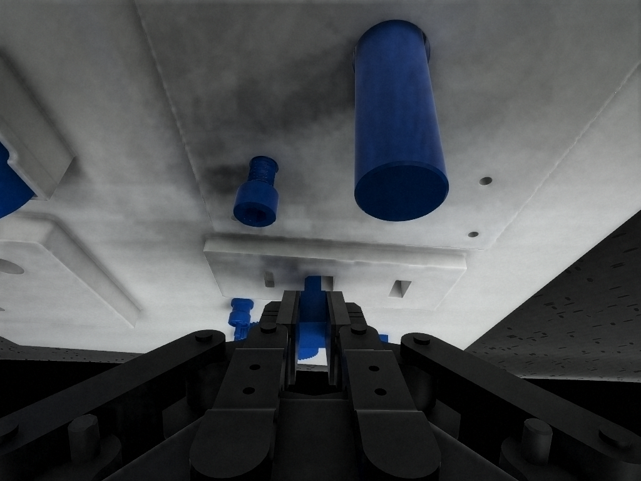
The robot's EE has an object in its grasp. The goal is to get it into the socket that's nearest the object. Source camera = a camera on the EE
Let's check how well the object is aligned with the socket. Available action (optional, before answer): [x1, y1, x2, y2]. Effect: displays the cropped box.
[250, 240, 360, 350]
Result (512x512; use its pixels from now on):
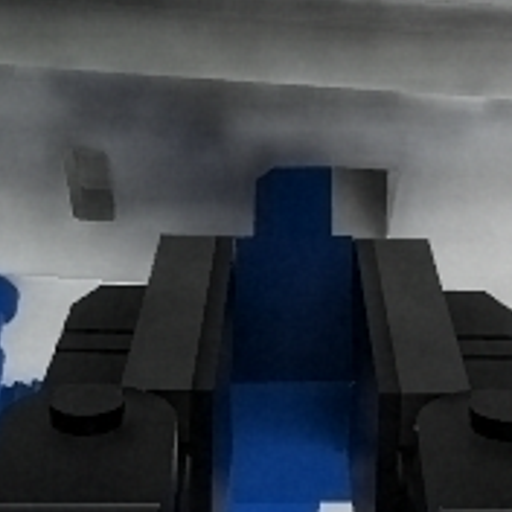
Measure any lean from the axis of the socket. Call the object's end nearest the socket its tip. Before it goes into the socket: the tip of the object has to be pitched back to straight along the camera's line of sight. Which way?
Toward the lens
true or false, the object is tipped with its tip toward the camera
false
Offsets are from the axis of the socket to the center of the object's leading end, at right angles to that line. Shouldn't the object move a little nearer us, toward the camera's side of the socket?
No
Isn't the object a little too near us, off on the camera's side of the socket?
Yes
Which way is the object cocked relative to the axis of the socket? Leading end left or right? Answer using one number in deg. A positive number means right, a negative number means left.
-3.1
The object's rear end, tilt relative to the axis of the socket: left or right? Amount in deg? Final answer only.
3.1° right
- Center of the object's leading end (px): (294, 218)
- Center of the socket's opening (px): (345, 208)
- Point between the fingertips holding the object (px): (292, 368)
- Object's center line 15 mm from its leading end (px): (293, 339)
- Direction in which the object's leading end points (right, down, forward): [-0.01, -0.70, 0.71]
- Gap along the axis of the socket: 3.0 mm
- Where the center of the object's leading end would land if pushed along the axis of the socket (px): (296, 192)
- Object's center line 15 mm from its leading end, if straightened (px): (284, 355)
